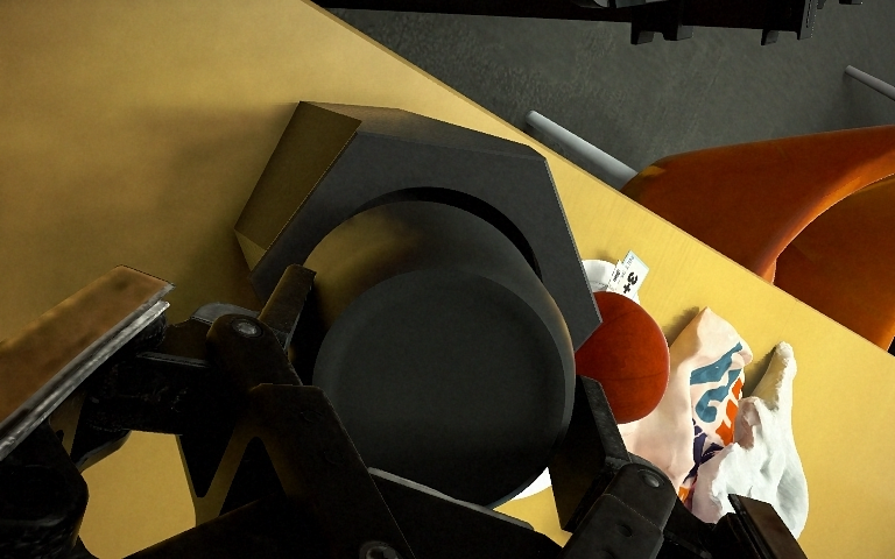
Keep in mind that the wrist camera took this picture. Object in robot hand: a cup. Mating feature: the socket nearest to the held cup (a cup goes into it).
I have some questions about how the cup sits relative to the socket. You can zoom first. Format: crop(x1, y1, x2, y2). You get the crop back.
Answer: crop(210, 79, 690, 559)
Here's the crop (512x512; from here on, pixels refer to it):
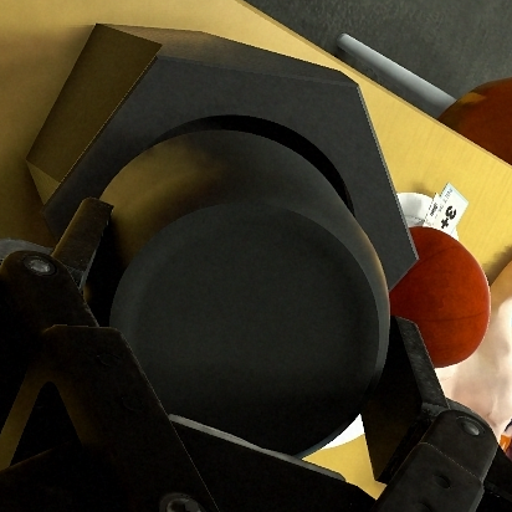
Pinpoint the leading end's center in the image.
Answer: [223, 267]
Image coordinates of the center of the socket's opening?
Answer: [233, 236]
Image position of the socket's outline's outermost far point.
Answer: [240, 348]
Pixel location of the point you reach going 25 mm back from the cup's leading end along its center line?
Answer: [229, 285]
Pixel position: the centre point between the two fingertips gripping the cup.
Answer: [238, 278]
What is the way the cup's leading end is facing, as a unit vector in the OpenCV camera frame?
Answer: [-0.10, -0.12, 0.99]
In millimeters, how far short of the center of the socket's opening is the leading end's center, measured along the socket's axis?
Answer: 28 mm
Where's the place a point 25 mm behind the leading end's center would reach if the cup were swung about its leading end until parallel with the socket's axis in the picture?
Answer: [224, 302]
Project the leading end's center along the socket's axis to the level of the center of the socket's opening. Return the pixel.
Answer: [222, 235]
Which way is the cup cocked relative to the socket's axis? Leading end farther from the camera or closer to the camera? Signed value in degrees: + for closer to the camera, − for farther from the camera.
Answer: -10.5
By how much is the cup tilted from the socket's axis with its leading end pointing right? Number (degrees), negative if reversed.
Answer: -3.3
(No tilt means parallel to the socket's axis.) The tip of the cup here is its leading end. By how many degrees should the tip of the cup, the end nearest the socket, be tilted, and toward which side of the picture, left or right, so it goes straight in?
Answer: 3.3° to the right
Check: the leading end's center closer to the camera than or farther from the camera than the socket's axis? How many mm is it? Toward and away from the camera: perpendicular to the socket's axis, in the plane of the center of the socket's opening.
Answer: 1 mm closer
